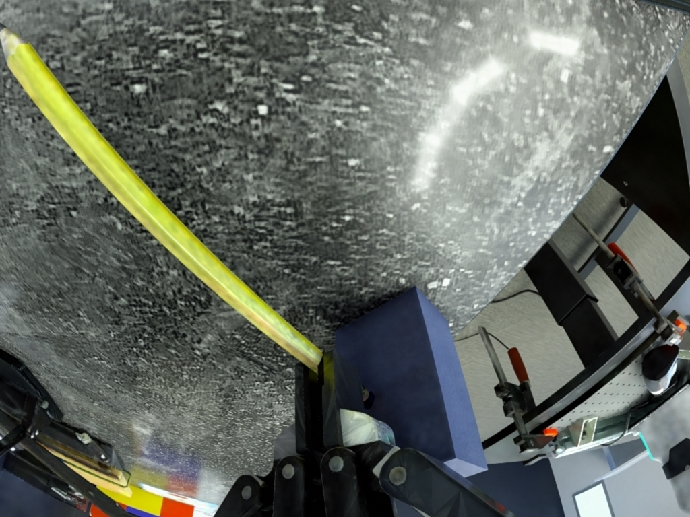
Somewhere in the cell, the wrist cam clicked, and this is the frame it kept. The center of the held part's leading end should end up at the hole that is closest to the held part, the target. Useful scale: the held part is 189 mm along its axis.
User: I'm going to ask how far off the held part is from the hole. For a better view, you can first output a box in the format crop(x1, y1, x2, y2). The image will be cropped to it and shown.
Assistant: crop(320, 350, 420, 450)
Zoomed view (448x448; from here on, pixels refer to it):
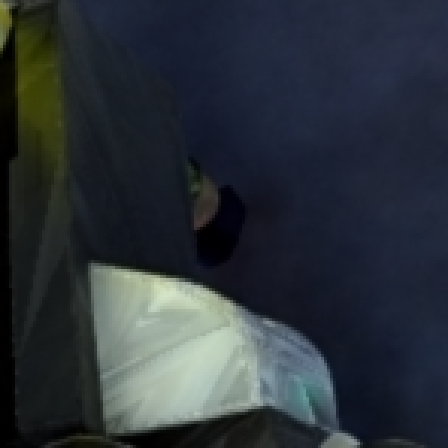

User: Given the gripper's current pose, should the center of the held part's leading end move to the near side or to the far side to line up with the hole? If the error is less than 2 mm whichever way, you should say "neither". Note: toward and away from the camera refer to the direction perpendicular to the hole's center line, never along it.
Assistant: neither

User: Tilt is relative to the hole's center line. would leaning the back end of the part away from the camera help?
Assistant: yes

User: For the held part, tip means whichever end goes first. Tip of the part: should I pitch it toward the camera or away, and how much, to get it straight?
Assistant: Toward, 10°

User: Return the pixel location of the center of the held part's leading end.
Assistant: (194, 205)

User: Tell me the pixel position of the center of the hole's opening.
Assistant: (205, 226)

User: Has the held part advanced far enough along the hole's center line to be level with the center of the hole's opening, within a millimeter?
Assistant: No

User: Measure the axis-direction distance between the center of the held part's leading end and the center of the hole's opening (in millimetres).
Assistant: 3.7

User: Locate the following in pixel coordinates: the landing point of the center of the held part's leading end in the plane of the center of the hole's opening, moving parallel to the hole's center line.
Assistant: (216, 217)

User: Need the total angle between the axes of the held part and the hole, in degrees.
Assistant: 11
